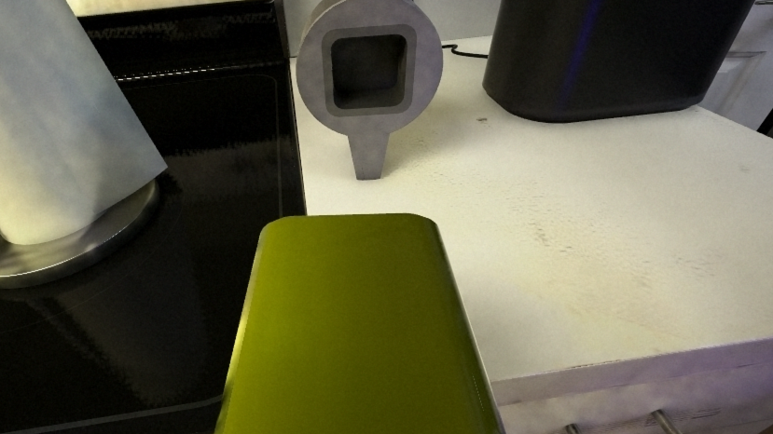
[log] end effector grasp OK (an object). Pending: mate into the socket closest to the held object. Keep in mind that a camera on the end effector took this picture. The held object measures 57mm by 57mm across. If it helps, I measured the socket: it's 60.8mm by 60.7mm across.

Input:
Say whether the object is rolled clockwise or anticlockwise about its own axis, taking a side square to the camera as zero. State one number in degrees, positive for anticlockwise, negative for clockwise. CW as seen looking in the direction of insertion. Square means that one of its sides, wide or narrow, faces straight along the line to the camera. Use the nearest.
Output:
-0.5

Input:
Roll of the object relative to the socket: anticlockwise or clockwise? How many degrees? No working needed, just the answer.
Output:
Clockwise, 0.7 degrees

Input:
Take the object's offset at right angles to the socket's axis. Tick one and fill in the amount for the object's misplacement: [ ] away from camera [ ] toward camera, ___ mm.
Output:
Toward camera, 9.5 mm

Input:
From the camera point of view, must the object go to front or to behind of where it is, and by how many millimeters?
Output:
To behind, 9.5 mm

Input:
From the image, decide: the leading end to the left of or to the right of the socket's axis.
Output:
Left

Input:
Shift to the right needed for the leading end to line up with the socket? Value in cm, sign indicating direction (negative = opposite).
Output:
+2.39
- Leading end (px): (349, 268)
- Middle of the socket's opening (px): (368, 74)
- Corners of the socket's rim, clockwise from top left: (329, 38), (408, 33), (403, 105), (334, 110)
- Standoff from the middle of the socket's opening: 20.86 cm
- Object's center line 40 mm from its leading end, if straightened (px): (356, 385)
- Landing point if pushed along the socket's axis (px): (338, 68)
